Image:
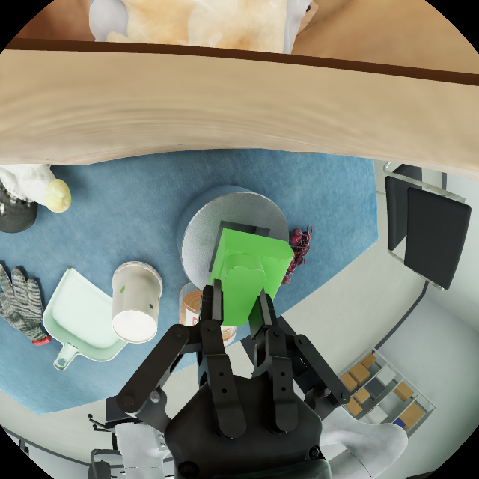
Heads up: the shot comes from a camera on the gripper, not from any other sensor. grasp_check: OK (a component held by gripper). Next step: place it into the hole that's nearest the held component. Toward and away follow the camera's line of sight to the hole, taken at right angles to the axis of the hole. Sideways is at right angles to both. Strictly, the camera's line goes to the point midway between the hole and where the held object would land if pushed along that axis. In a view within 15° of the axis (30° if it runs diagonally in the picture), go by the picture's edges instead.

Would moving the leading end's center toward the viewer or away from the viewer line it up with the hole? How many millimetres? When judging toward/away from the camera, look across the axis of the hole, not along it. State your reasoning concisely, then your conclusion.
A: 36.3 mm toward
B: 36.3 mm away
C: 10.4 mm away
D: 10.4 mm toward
Leading end at [246, 263], hole at [239, 250]
Gap along the axis ≈ 41.0 mm
Pushed straight in, it lands at [232, 246]
Its miss has a component of 7.8 px toward the viewer
Scale that way ≈ 0.75 px/mm
Offset = 7.8 / 0.75 = 10.4 mm
So: C
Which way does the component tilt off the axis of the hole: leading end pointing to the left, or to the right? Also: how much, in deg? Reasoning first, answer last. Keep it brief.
Leading end at [246, 263]
30 mm back along its center line: [252, 282]
If it were straight, that would be at [260, 279]
The difference has a component of 8.4 px to the left
At about 1.19 px/mm, that's 8.4 / 1.19 = 7.1 mm
Its rear end leans asin(7.1 / 30) = 14° that way, so its leading end points to the right
So: 14° right
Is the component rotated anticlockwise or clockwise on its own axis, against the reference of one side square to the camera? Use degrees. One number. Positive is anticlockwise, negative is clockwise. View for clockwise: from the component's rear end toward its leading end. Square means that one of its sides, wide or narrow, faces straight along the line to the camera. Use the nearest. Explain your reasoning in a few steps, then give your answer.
Across its leading end, its midline runs from [215, 257] to [275, 267]
Square to the camera, that would run from [216, 271] to [277, 254]
So it's rolled about 30° clockwise
So: -30
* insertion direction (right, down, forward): [-0.36, -0.36, 0.86]
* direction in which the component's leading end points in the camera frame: [-0.12, -0.44, 0.89]
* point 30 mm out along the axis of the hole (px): [250, 262]
